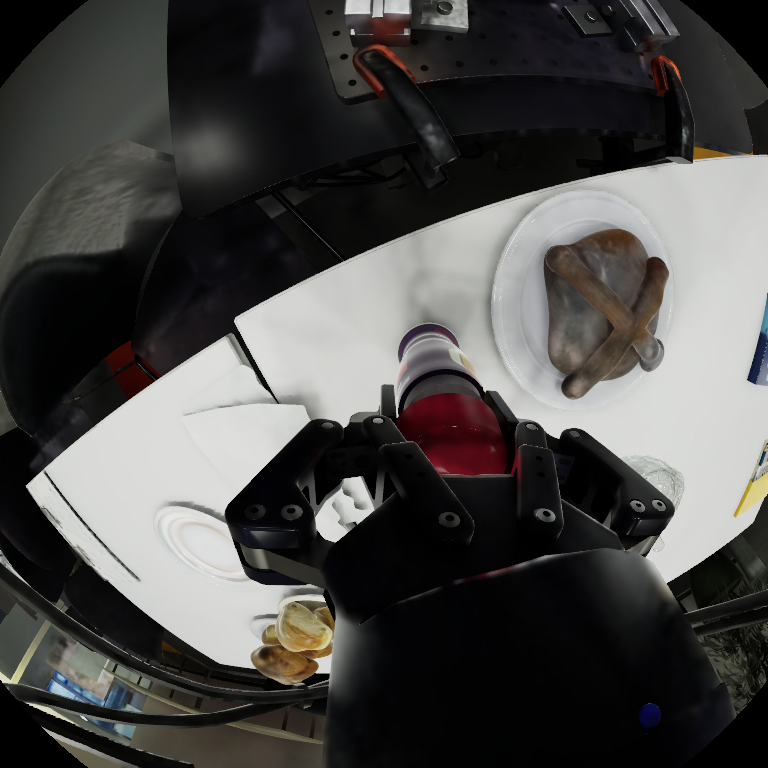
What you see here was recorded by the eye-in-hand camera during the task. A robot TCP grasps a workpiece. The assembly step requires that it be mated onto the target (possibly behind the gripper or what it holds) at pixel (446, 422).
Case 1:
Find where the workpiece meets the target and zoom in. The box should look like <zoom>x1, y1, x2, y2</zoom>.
<zoom>350, 330, 540, 520</zoom>
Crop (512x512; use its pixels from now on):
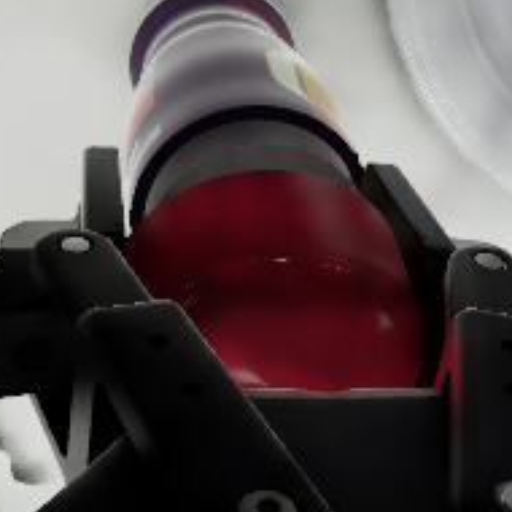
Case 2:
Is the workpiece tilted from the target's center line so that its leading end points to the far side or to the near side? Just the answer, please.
Near side
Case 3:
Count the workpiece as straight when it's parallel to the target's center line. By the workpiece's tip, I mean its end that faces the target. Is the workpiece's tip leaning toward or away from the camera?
It's leaning toward the camera.
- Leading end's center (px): (255, 291)
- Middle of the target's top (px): (258, 248)
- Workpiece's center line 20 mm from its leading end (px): (271, 376)
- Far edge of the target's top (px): (278, 338)
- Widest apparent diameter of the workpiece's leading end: 295 px
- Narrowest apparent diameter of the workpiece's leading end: 219 px
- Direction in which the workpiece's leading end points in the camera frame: [0.02, -0.53, 0.85]
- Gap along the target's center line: 14 mm
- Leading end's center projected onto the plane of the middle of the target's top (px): (246, 250)
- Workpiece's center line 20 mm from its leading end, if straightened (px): (270, 363)
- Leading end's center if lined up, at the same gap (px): (268, 290)
